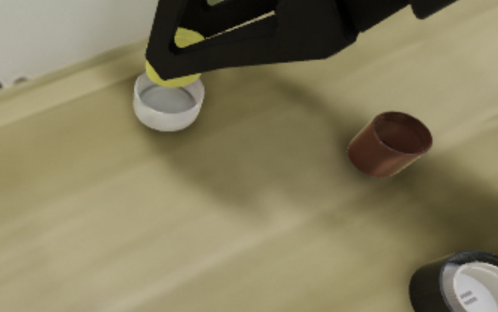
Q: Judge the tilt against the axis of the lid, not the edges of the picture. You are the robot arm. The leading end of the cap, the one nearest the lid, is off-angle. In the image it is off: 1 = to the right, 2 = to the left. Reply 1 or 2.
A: 1
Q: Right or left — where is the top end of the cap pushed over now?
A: It is pushed over to the left.
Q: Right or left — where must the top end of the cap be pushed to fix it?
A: It must be pushed to the right.
